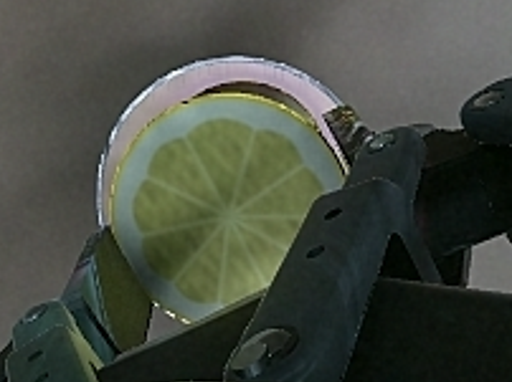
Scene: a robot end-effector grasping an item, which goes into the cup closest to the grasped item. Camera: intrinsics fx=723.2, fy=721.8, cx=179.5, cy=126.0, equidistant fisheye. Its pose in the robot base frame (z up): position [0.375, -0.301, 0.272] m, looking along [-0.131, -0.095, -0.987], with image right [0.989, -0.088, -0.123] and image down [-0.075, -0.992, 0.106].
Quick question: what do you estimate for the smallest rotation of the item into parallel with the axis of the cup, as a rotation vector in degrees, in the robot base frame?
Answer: [1, 3, 0]

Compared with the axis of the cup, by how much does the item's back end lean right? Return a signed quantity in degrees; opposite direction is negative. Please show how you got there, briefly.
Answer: Leading end at (230, 213)
10 mm back along its center line: (225, 222)
If it were straight, that would be at (228, 223)
The difference has a component of 2.1 px left
At about 4.45 px/mm, that's 2.1 / 4.45 = 0.5 mm
Its back end leans asin(0.5 / 10) = 3° that way, so its leading end points right
=> -3

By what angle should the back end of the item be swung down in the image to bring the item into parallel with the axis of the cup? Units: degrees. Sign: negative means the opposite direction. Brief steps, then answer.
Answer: Leading end at (230, 213)
10 mm back along its center line: (225, 222)
If it were straight, that would be at (228, 223)
The difference has a component of 0.7 px up in the image
At about 4.31 px/mm, that's 0.7 / 4.31 = 0.2 mm
Its back end leans asin(0.2 / 10) = 1° that way, so its leading end points down in the image
=> +1

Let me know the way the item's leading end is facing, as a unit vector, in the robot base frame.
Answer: [0.05, -0.02, -1.00]

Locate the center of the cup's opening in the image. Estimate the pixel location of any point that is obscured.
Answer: (236, 200)

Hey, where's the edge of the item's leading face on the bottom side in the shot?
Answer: (228, 326)

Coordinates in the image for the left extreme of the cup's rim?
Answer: (100, 196)

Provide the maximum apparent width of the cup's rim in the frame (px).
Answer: 272 px

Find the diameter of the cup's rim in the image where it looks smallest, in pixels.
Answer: 265 px

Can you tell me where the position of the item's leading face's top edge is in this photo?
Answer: (231, 92)

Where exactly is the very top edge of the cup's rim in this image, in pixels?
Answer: (237, 61)

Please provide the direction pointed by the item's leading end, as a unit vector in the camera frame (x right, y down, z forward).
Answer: [0.17, -0.09, 0.98]

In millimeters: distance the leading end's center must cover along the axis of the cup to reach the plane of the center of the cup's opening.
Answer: Hard to tell when looking along the axis: roughly 3 to 23 mm. A look from the side would settle it.

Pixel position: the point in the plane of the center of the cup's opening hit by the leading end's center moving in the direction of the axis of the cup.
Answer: (233, 199)

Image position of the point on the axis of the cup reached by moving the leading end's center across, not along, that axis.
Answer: (233, 214)
